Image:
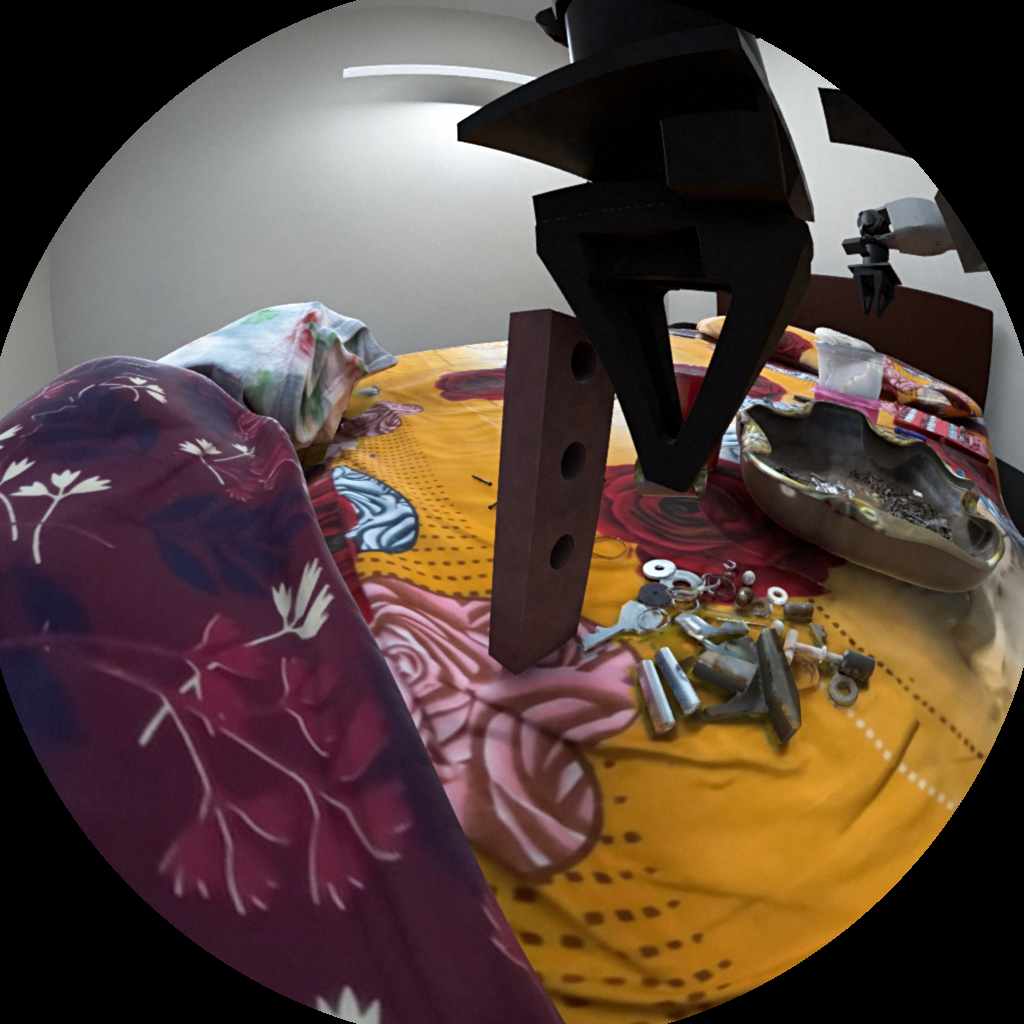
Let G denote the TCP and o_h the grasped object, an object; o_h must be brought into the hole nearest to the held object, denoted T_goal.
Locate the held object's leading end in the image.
(644, 473)

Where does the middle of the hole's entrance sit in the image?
(574, 461)

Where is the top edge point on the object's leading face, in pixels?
(645, 452)

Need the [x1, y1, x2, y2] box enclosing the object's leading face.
[633, 452, 654, 495]

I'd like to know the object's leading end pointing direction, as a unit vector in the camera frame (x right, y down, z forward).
[-0.64, -0.05, 0.76]

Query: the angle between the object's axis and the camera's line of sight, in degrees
61°

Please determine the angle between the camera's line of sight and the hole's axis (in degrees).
55°

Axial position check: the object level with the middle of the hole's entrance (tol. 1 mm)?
no

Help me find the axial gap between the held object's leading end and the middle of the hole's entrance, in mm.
30 mm

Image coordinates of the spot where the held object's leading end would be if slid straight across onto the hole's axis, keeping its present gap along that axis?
(643, 481)

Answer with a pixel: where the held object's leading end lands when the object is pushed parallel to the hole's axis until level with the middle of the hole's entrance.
(574, 455)

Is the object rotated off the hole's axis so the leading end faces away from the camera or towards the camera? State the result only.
away

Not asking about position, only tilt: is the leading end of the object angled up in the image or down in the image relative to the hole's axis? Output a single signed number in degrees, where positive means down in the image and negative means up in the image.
14

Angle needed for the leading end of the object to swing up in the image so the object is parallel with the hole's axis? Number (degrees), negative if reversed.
14

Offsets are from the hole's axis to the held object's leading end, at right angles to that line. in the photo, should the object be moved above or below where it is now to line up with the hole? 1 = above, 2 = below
2
